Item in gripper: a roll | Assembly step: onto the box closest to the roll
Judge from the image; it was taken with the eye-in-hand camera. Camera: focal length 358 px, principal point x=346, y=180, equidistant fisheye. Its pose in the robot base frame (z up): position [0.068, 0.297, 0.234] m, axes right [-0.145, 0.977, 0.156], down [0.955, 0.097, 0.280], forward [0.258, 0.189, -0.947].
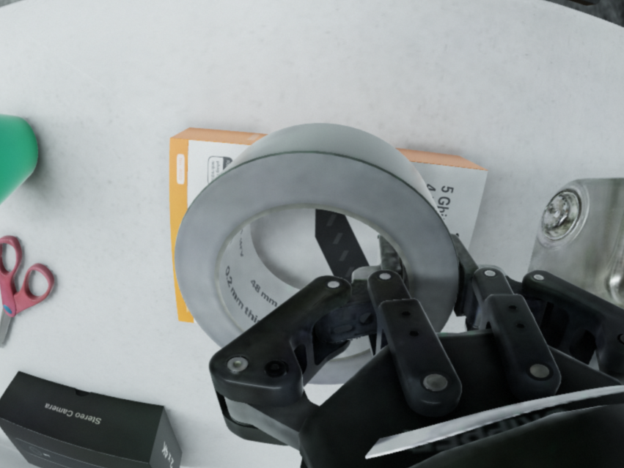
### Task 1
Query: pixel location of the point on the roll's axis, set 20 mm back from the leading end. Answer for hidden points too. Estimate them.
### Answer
x=318, y=256

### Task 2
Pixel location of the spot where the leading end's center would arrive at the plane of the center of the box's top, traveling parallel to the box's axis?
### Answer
x=318, y=216

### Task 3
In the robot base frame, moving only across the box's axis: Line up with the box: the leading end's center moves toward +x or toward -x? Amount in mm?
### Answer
23.9 mm +x

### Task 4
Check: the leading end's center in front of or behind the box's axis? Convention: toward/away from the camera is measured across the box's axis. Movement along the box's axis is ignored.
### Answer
in front

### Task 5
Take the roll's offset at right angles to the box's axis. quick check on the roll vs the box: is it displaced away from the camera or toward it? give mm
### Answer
toward the camera, 25.3 mm

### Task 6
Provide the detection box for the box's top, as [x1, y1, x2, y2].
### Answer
[169, 137, 488, 329]

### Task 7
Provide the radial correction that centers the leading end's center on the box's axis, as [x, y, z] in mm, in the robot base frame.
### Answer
[23.9, 8.1, 0.0]

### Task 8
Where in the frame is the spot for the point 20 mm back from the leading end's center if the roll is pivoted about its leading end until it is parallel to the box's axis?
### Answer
x=326, y=253

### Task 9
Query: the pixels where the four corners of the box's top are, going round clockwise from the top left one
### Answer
x=169, y=137, x=488, y=169, x=443, y=329, x=177, y=321

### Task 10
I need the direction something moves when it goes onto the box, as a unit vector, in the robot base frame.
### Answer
[0.00, 0.00, -1.00]

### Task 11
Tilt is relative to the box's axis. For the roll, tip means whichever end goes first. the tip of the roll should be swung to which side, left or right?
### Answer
left

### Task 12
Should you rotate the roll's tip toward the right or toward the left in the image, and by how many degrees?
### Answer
Toward the left, 11°

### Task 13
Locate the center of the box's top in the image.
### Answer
x=326, y=253

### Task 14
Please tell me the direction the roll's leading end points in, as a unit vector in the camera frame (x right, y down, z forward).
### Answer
[0.03, -0.34, 0.94]

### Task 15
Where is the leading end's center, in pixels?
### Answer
x=322, y=235

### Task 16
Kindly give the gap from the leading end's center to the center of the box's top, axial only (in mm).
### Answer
26.0
